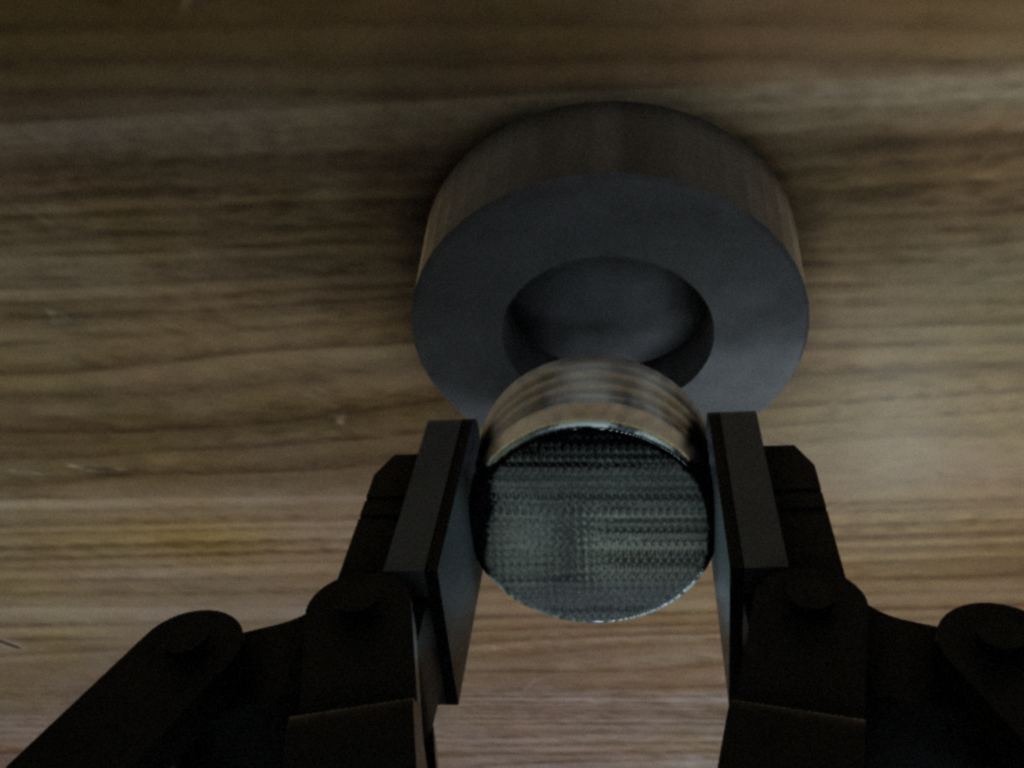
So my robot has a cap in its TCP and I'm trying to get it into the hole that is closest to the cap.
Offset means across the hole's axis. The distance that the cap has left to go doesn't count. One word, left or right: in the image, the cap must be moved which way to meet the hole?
right
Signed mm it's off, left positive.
1.8 mm
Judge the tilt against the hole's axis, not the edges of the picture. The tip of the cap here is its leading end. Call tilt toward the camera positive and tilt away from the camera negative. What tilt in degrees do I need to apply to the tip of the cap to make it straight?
+16°
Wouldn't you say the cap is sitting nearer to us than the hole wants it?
Yes
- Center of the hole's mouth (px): [607, 337]
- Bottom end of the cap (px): [594, 455]
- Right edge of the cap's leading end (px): [710, 459]
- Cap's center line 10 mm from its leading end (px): [592, 494]
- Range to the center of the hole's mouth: 19.7 cm
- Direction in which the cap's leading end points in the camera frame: [0.09, -0.50, 0.86]
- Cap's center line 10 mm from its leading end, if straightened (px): [593, 508]
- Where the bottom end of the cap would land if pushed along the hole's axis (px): [597, 316]
